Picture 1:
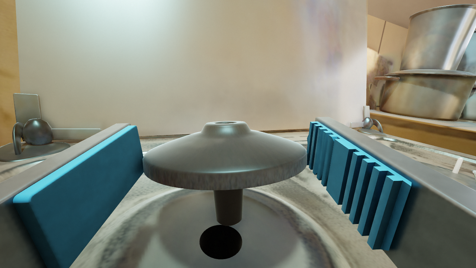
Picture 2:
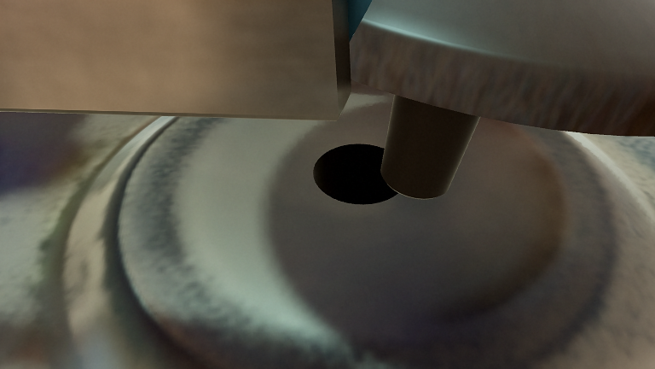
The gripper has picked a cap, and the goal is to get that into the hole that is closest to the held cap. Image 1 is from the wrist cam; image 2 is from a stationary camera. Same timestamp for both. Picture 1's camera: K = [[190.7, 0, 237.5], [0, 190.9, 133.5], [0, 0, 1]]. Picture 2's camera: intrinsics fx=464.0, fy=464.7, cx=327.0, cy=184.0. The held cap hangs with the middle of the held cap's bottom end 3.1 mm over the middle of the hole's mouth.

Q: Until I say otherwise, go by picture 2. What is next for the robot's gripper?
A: Tilt the cap's back end 7.7° left and 5.7° closer to the camera, pivoting on its lower end. Shift the cap 11.7 mm left and 4.8 mm farther from the camera. Then push it straight in.
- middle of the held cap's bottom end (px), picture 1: [229, 218]
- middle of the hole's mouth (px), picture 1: [221, 240]
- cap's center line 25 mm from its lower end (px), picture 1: [227, 175]
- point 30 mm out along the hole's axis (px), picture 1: [225, 187]
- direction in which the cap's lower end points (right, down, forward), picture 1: [0.03, 0.99, 0.15]
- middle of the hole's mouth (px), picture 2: [360, 172]
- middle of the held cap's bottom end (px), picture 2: [413, 179]
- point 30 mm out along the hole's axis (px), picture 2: [365, 45]
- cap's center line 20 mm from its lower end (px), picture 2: [440, 92]
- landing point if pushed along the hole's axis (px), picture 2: [412, 190]
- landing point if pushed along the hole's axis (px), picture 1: [228, 223]
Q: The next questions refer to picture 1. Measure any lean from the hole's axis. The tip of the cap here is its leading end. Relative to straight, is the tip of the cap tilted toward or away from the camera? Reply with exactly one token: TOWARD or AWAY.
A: TOWARD
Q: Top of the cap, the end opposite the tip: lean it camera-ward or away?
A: Camera-ward
